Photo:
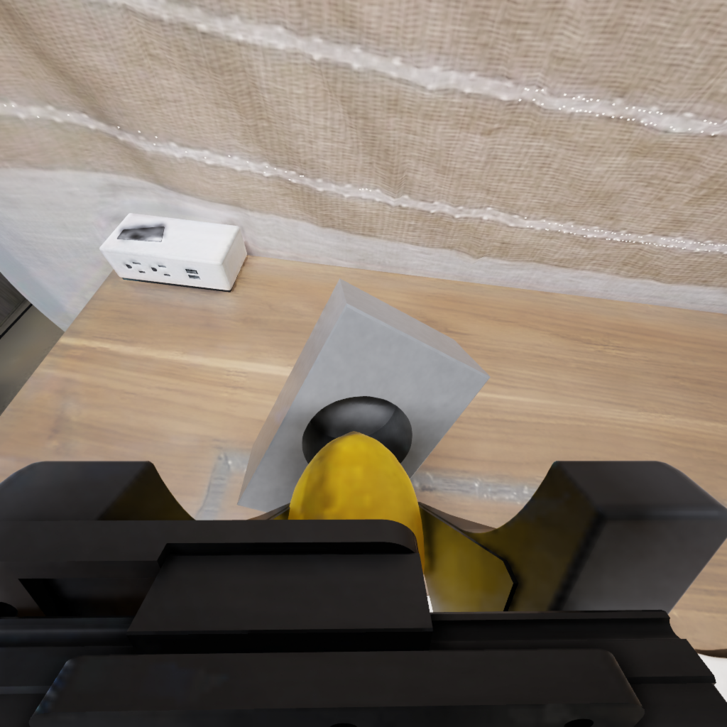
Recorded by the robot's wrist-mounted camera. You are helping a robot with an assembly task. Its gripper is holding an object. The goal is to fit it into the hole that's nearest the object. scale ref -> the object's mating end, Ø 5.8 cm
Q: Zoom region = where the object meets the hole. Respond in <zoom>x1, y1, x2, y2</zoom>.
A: <zoom>200, 320, 490, 610</zoom>
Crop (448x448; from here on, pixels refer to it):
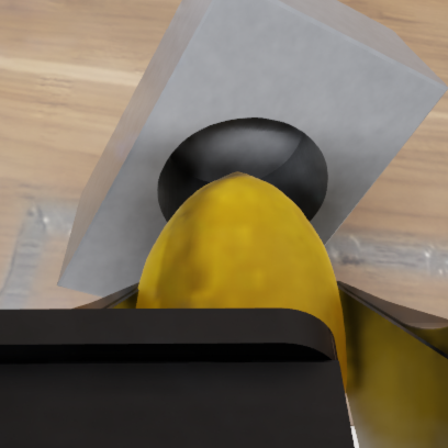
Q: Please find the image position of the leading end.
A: (237, 172)
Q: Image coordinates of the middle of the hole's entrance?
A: (244, 190)
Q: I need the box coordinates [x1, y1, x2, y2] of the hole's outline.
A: [157, 118, 327, 252]
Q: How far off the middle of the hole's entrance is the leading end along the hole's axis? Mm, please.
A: 2.7 mm
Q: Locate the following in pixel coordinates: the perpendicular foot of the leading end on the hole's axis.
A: (245, 195)
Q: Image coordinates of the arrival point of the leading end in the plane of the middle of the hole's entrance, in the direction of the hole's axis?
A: (236, 167)
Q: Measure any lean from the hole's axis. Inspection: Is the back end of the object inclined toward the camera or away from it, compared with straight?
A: The back end is inclined 22.4° away from the camera.
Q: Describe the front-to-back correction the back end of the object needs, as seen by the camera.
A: Leaning toward the camera
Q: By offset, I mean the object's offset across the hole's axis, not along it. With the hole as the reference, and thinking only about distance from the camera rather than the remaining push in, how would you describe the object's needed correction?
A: Further from the camera
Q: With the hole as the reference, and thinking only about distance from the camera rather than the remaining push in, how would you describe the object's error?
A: Closer to the camera than the target
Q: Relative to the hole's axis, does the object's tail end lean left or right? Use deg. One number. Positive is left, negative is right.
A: 8.2
